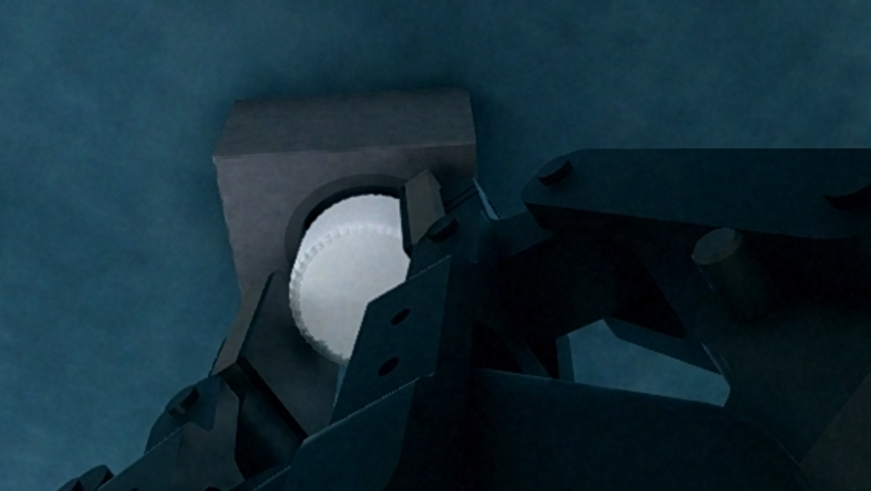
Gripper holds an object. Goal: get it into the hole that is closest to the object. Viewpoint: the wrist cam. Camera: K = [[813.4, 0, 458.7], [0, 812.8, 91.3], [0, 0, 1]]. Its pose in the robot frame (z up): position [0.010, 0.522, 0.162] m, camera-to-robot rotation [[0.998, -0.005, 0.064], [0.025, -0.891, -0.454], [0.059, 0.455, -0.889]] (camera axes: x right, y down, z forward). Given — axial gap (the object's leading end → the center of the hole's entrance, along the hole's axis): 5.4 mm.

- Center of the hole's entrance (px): (372, 246)
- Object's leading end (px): (372, 264)
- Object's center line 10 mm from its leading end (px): (370, 283)
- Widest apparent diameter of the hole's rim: 147 px
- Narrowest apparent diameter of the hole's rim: 117 px
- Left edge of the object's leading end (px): (298, 261)
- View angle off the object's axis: 21 degrees
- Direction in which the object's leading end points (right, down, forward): [-0.07, -0.15, 0.99]
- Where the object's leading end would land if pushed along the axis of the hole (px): (372, 248)
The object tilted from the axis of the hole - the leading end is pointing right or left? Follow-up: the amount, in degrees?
1 degree right
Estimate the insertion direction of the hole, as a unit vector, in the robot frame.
[0.00, 0.00, -1.00]
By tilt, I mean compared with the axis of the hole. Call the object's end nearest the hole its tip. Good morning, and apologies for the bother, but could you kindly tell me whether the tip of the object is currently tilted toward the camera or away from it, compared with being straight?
Away
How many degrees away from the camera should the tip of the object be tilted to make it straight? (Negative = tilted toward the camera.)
-18°
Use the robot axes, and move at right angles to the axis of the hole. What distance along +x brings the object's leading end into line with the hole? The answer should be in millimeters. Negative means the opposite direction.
0
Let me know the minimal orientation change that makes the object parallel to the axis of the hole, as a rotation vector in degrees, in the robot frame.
[19, 0, 0]
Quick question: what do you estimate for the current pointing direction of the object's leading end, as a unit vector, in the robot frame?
[0.00, -0.32, -0.95]
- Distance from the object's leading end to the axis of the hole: 0 mm
